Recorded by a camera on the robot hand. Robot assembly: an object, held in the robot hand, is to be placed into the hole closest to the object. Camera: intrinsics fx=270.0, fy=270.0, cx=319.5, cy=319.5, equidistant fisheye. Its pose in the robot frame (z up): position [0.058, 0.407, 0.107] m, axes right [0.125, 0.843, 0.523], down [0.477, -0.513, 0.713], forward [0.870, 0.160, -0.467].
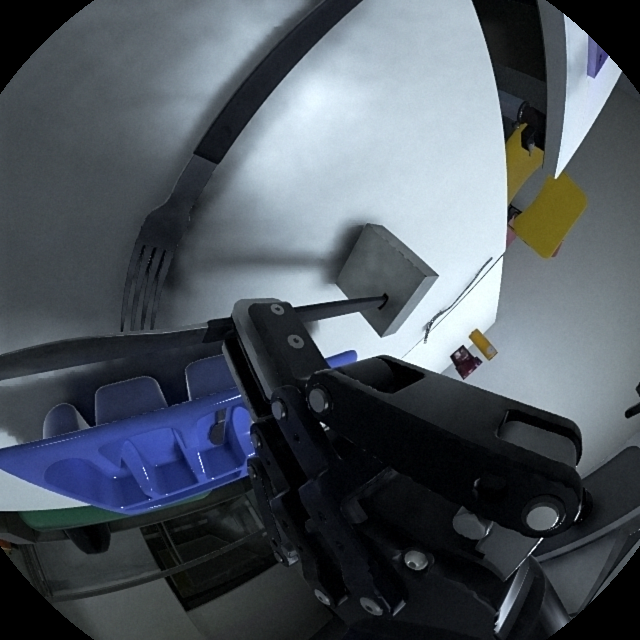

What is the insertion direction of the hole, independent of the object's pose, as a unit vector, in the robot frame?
[0.56, 0.83, 0.00]
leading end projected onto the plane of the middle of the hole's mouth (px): (381, 301)

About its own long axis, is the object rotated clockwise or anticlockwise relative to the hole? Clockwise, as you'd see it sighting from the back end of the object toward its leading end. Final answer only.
clockwise

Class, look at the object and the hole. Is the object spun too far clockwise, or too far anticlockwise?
clockwise

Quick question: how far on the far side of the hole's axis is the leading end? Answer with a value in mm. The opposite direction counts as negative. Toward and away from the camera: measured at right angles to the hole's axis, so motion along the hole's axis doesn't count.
0.6
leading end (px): (381, 302)
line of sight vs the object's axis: 33 deg
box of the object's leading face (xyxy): [375, 296, 386, 307]
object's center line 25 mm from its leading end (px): (357, 306)

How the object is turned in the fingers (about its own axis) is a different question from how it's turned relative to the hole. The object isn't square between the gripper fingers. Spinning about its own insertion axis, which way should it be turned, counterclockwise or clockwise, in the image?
counterclockwise

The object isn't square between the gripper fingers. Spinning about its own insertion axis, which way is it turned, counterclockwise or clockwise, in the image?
clockwise
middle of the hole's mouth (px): (382, 301)

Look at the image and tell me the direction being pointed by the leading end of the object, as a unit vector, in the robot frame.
[0.62, 0.78, -0.05]
